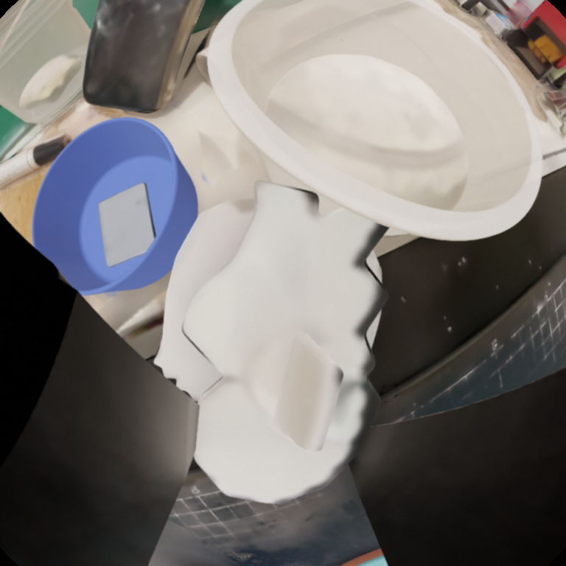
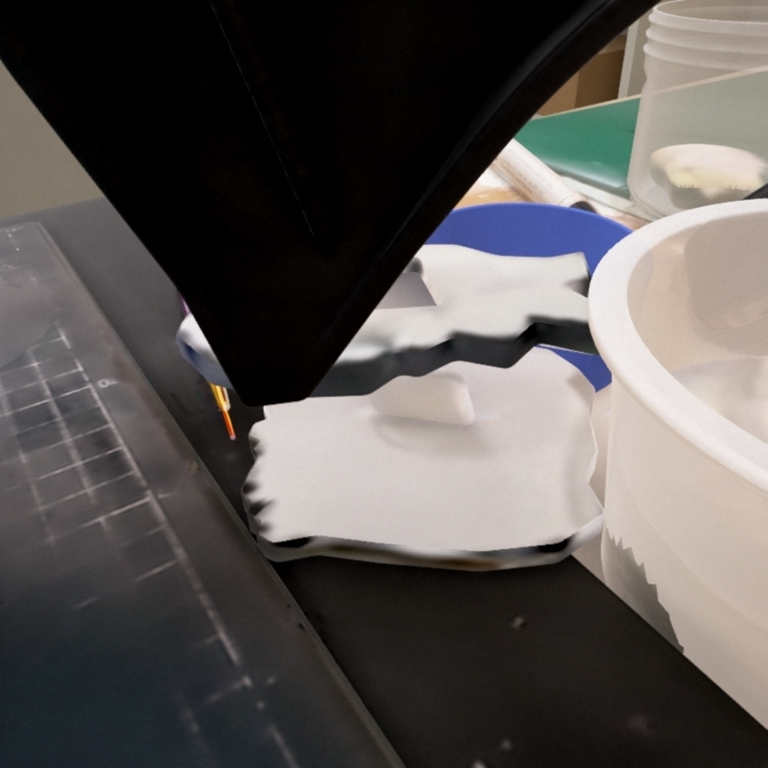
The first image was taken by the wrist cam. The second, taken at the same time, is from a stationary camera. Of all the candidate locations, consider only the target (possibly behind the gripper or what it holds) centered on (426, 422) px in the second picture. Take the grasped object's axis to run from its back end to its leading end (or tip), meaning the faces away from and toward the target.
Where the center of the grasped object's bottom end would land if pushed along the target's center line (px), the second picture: (393, 438)
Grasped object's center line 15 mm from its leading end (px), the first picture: (289, 401)

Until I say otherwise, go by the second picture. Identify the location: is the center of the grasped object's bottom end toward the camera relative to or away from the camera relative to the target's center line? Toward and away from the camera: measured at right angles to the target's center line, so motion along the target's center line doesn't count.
Toward

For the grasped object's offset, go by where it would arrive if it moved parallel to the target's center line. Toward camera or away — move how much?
6 mm away from the camera.
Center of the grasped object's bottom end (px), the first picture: (285, 371)
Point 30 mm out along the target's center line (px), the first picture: (266, 335)
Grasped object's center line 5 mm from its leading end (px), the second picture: (386, 301)
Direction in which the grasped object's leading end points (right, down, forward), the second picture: [0.12, 0.79, 0.60]
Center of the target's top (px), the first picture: (269, 321)

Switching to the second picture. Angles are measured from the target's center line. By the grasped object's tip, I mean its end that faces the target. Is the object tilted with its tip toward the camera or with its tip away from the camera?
It's tilted 1.9° with its tip away from the camera.

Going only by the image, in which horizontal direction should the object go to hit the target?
Rightward

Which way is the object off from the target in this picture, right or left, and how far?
Left, 8 mm
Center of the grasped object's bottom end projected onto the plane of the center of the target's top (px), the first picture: (282, 345)
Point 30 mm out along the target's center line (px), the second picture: (426, 310)
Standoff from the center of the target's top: 30 mm
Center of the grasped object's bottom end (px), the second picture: (389, 322)

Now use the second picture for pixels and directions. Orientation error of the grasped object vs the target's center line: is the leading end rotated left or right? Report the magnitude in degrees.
Right, 5.0°

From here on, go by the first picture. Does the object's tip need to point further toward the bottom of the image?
Yes
